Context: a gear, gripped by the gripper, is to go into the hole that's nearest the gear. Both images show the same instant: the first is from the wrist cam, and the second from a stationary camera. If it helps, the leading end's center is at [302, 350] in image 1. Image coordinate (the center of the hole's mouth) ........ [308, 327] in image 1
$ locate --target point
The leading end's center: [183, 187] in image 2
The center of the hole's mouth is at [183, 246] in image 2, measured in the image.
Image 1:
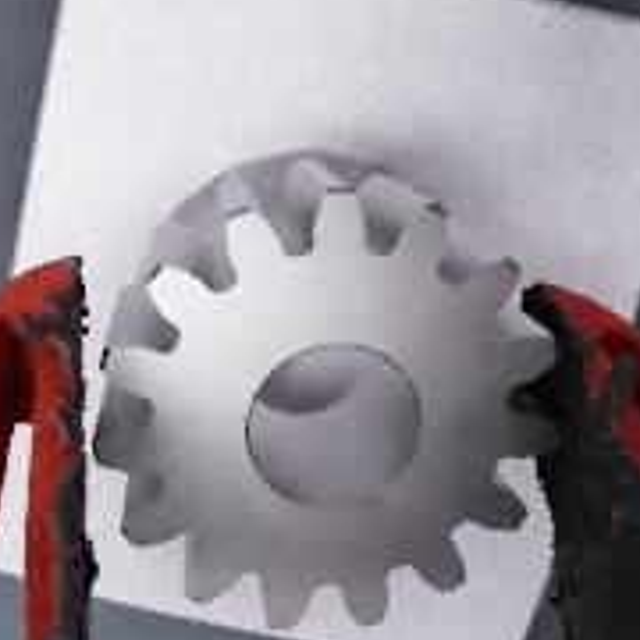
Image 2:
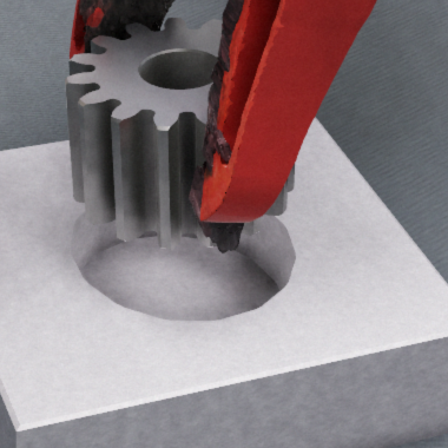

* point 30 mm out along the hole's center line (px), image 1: [312, 414]
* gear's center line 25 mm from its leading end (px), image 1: [333, 425]
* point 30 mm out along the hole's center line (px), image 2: [195, 121]
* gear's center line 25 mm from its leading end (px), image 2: [181, 71]
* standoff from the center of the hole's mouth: 16.1 mm
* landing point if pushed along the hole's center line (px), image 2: [176, 252]
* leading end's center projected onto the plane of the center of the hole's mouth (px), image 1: [301, 310]

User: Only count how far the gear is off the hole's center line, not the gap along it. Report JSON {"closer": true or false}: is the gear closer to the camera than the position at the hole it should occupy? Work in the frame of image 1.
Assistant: {"closer": true}

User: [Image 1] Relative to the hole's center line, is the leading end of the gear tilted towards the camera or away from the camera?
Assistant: away

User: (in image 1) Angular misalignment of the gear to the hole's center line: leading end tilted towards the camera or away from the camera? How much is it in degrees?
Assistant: away, 2 degrees

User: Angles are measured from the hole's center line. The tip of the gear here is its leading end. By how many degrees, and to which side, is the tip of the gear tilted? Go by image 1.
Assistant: 6° to the left
